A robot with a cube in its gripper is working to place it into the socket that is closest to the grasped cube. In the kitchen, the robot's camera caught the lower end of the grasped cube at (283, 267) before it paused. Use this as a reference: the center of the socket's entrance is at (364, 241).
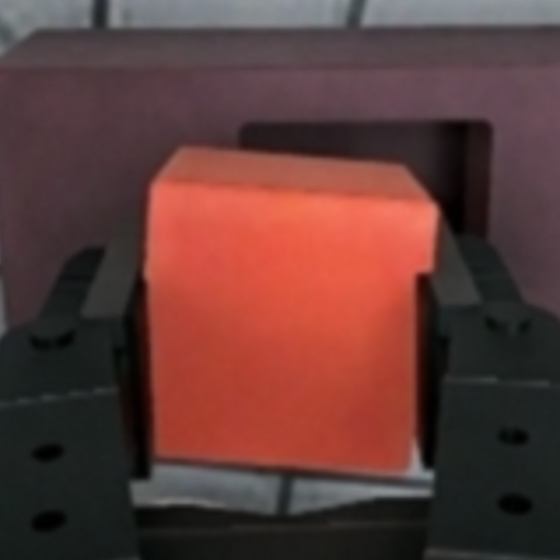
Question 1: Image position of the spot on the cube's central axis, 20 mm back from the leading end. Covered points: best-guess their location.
(283, 300)

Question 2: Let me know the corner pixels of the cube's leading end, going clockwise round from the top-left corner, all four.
(177, 144), (407, 164), (385, 385), (162, 368)

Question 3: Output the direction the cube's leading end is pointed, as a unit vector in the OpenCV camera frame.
[-0.02, -0.15, 0.99]

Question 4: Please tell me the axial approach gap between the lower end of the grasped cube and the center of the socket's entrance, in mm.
3.7

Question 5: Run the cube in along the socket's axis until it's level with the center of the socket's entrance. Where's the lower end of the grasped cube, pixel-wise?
(283, 259)

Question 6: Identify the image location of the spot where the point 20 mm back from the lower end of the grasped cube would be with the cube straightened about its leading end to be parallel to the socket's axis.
(285, 320)

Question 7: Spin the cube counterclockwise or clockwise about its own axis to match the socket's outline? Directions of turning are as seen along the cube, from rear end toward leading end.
counterclockwise

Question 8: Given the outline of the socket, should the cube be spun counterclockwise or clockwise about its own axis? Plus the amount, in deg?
5° counterclockwise

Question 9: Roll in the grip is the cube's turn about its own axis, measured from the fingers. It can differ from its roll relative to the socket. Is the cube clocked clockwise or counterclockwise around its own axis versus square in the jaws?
clockwise

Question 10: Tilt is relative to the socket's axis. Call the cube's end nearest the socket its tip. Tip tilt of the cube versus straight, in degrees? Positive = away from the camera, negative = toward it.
+8°

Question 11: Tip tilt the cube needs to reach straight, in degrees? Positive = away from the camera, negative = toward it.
-8°
